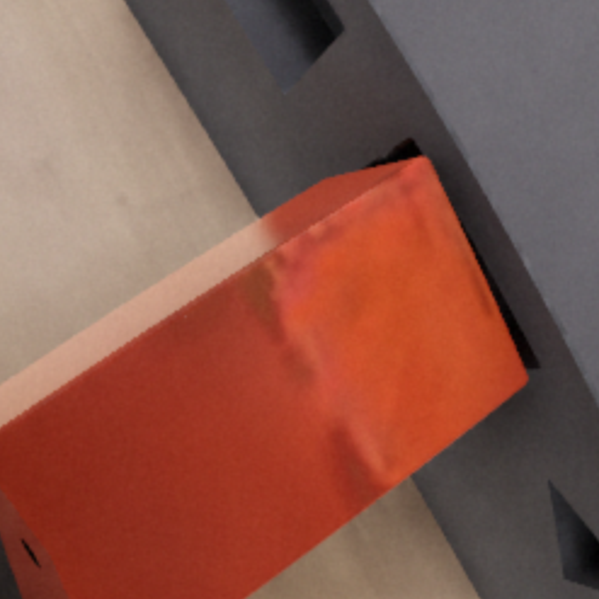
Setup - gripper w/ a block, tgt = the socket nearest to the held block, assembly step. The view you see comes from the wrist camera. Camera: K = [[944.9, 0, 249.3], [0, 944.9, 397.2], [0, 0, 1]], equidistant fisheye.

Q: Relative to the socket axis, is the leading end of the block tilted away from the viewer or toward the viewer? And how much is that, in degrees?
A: Away, 4°
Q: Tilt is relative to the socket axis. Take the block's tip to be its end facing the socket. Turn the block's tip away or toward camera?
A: toward
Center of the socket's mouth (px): [432, 267]
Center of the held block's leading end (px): [427, 270]
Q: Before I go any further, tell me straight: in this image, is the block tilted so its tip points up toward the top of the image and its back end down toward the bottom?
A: Yes
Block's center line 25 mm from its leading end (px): [301, 356]
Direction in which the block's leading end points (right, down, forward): [0.80, -0.55, 0.25]
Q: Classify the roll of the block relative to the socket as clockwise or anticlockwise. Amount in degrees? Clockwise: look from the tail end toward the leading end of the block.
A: Clockwise, 9°
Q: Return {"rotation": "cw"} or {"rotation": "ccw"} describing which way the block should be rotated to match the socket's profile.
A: {"rotation": "ccw"}
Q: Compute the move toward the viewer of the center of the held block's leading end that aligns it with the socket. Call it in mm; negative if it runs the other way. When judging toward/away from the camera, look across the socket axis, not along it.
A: -2.6
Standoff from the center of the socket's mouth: 2.3 mm
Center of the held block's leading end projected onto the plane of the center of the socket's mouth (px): [438, 263]
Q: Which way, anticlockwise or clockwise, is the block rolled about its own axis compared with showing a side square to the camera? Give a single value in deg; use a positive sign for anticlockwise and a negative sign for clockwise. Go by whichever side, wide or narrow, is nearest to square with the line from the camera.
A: -17
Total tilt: 4°
